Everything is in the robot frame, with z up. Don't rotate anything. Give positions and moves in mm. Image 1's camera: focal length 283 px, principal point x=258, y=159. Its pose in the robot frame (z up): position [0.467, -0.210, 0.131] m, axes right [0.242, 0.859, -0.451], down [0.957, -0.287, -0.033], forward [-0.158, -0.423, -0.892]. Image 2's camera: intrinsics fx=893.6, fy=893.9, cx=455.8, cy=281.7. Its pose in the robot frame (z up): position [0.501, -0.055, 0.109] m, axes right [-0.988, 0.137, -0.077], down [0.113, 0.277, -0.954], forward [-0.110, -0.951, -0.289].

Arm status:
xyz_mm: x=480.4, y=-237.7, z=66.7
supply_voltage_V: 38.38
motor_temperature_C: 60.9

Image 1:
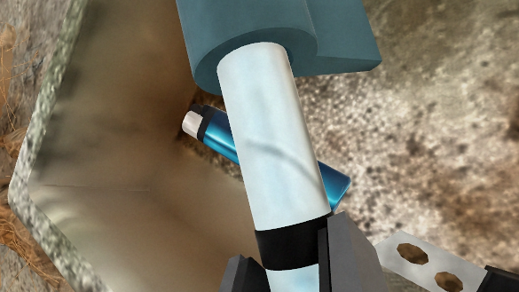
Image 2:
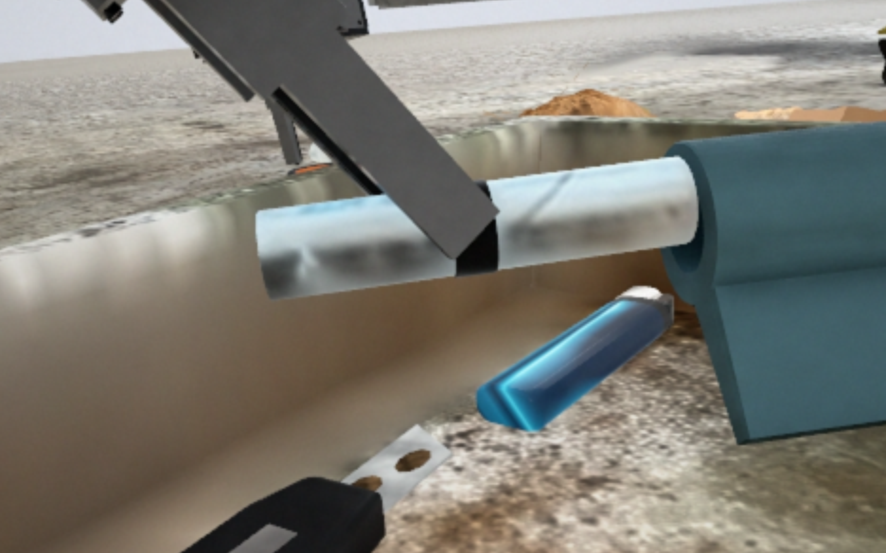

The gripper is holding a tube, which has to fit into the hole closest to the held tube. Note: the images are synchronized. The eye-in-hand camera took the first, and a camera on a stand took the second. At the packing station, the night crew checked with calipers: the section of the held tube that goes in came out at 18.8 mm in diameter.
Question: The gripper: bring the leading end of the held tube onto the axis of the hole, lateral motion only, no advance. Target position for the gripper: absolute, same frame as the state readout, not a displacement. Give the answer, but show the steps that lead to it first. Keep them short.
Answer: Now at x=480.4, y=-237.7, z=66.7
Move by x=0.0, y=-1.2, z=-5.8
x: 480.4 + 0.0 = 480.4
y: -237.7 - 1.2 = -238.9
z: 66.7 - 5.8 = 60.9
So: x=480.4, y=-238.9, z=60.9
